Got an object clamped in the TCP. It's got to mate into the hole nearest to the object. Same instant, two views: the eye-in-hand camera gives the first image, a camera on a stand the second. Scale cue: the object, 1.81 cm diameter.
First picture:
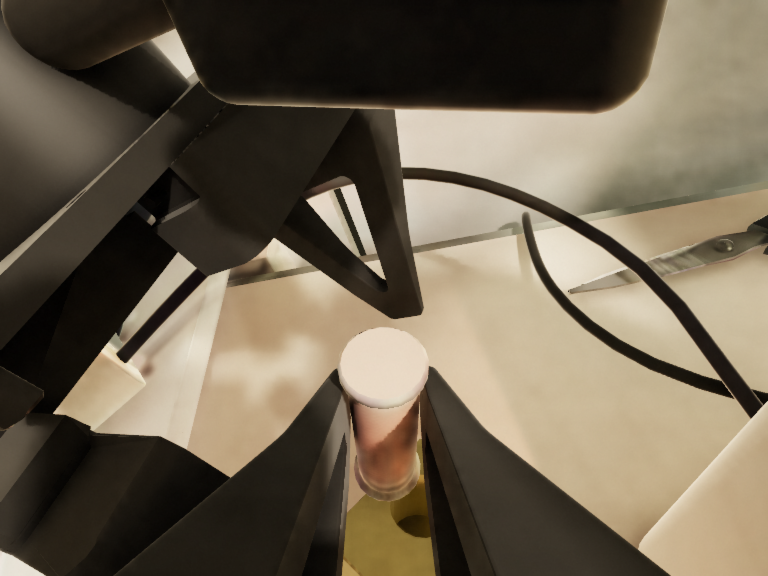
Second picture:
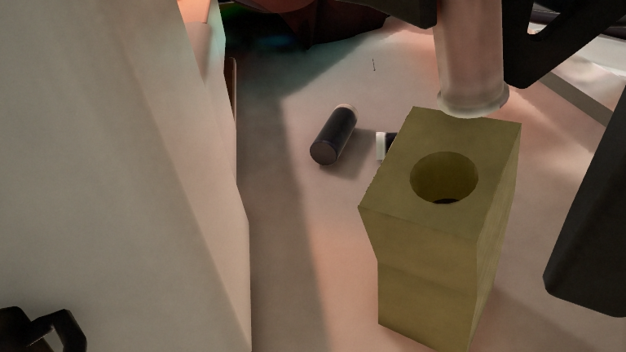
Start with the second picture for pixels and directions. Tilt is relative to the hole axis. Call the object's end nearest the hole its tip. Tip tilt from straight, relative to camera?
8.9° toward the camera.
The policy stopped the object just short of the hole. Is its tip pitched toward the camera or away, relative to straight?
Its tip is pitched toward the camera.
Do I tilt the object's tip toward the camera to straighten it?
No.
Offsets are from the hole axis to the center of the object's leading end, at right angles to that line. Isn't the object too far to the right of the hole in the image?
Yes
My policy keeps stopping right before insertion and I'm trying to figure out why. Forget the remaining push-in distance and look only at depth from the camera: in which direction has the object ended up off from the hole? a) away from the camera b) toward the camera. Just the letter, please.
a
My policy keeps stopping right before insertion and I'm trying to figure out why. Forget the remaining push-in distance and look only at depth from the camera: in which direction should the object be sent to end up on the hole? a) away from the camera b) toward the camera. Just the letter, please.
b
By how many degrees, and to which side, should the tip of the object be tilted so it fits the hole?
2.4° to the left
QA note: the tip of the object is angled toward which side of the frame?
Right
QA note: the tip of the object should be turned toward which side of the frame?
Left
